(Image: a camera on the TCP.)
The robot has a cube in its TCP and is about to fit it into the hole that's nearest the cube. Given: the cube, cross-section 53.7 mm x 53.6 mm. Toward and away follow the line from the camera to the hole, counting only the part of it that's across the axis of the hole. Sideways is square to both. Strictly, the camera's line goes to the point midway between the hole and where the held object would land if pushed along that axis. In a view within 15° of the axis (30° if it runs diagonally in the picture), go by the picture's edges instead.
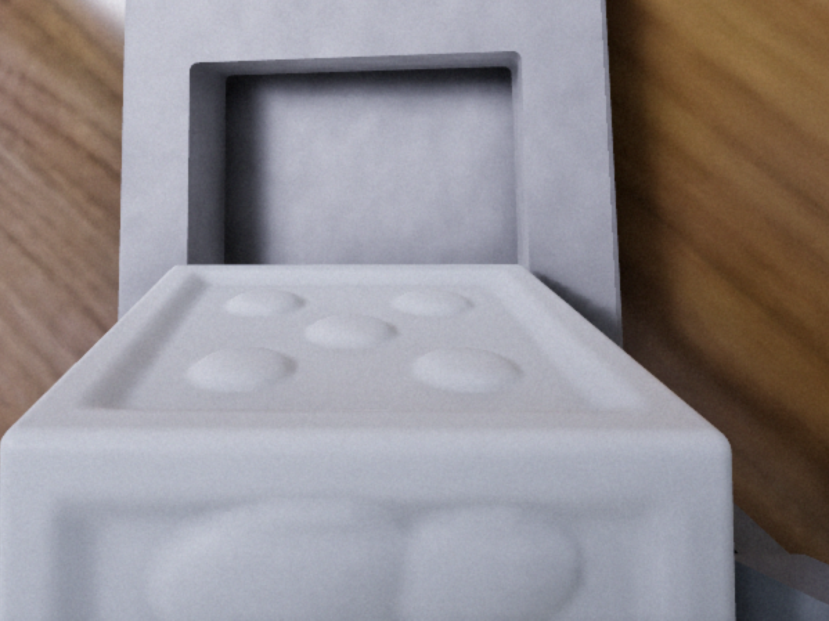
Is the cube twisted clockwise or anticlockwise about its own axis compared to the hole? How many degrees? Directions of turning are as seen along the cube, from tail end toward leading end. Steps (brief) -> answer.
Across its leading end, its midline runs from [171, 441] to [526, 442]
Matched to the hole, that would run from [171, 442] to [526, 440]
So it's rolled about 1° clockwise
So: Clockwise, 1 deg

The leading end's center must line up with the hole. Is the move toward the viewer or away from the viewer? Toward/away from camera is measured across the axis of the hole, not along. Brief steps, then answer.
Leading end at [348, 441], hole at [349, 227]
Gap along the axis ≈ 7.2 mm
Pushed straight in, it lands at [355, 423]
Its miss has a component of 158.5 px away from the viewer
Scale that way ≈ 6.06 px/mm
Offset = 158.5 / 6.06 = 26.2 mm
So: Toward

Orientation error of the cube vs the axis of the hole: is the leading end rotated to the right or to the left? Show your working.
Leading end at [348, 441]
30 mm back along its center line: [354, 584]
If it were straight, that would be at [305, 560]
The difference has a component of 56.1 px to the right
At about 10.04 px/mm, that's 56.1 / 10.04 = 5.6 mm
Its tail end leans asin(5.6 / 30) = 11° that way, so its leading end points to the left
So: Left
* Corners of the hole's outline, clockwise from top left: [189, 62], [521, 50], [535, 418], [185, 395]
